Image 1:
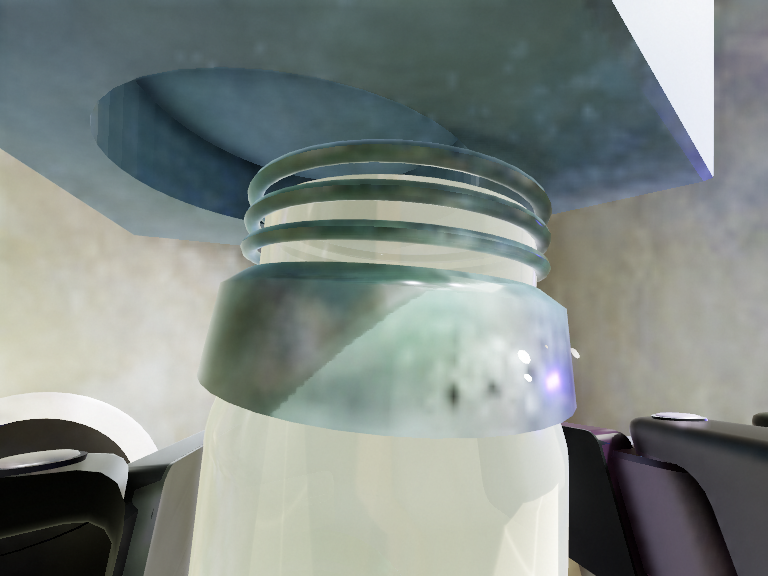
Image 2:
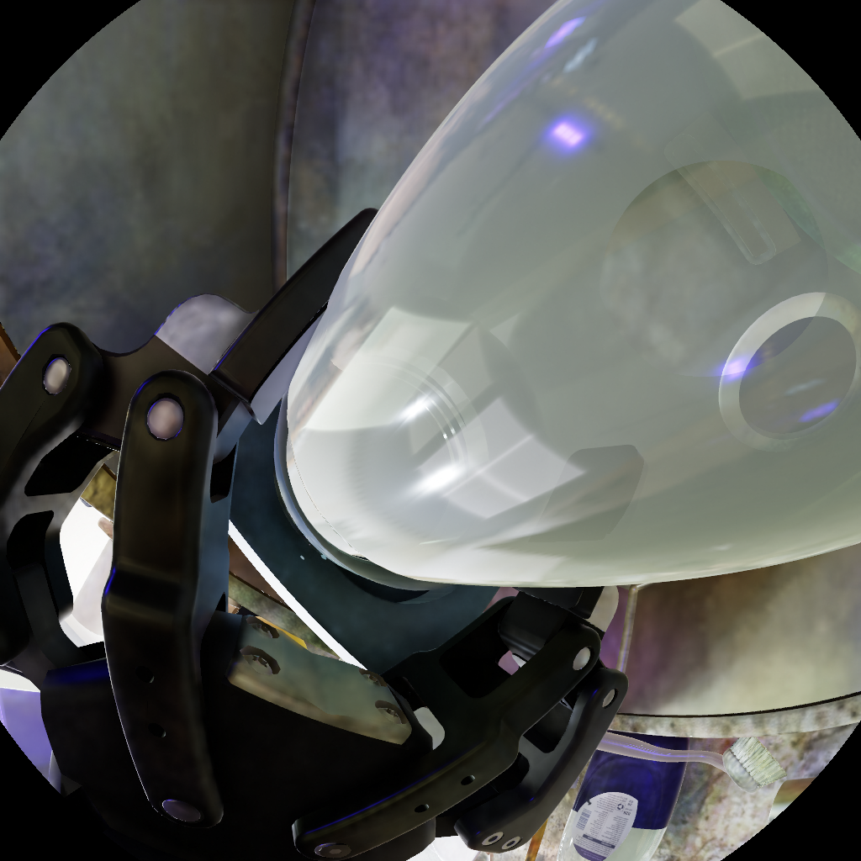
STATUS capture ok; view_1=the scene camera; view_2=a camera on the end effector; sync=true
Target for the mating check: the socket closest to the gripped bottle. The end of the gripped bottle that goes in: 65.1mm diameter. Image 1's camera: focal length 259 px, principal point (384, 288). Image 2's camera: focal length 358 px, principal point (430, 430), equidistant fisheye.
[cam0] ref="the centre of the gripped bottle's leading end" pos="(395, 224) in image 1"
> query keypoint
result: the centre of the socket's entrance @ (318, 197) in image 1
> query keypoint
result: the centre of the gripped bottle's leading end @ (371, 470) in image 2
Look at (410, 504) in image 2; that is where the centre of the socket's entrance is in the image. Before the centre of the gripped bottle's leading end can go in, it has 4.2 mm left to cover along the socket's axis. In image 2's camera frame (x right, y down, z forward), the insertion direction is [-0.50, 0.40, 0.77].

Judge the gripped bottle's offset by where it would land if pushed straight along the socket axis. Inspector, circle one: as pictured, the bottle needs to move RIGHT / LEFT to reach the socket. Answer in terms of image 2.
Right

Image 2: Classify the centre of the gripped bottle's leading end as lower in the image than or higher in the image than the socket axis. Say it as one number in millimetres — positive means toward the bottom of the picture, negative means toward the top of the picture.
-8.0

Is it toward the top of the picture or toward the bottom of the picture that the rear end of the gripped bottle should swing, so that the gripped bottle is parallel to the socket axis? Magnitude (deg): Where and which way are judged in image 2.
up, 5 deg

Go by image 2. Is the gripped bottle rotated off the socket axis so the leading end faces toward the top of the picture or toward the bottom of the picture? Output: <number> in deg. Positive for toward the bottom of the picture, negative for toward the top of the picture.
-5

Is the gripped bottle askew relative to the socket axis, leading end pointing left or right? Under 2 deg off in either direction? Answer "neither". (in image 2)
left

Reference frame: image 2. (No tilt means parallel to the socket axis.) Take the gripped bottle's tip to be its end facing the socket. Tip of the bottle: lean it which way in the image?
Right
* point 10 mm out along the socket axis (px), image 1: (317, 243)
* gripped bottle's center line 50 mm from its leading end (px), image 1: (378, 444)
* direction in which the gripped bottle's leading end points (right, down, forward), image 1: [0.08, -0.99, 0.10]
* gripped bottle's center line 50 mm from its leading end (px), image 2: (471, 417)
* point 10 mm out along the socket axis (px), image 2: (425, 497)
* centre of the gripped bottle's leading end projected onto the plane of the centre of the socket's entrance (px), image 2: (366, 474)
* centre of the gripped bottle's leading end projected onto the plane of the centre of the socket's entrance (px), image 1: (395, 206)

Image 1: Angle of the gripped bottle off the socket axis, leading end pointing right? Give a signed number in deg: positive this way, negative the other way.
4

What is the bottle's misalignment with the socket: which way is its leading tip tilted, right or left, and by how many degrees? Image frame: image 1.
Right, 4 degrees

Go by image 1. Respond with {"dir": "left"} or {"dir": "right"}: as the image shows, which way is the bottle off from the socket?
{"dir": "right"}

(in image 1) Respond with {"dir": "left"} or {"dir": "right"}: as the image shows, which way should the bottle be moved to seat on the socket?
{"dir": "left"}
